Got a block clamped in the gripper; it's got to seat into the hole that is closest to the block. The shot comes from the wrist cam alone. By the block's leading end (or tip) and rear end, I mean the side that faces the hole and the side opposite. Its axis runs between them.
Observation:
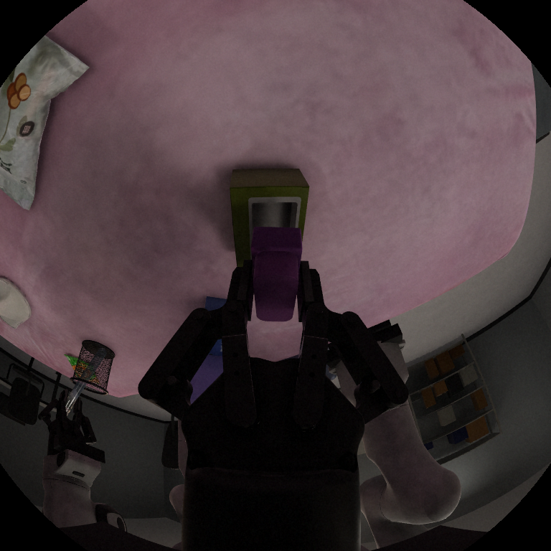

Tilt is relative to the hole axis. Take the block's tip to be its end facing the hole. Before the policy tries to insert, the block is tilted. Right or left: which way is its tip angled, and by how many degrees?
Right, 7.9 degrees

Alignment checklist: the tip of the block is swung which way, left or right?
right

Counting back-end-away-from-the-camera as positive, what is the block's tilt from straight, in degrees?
6.0 degrees
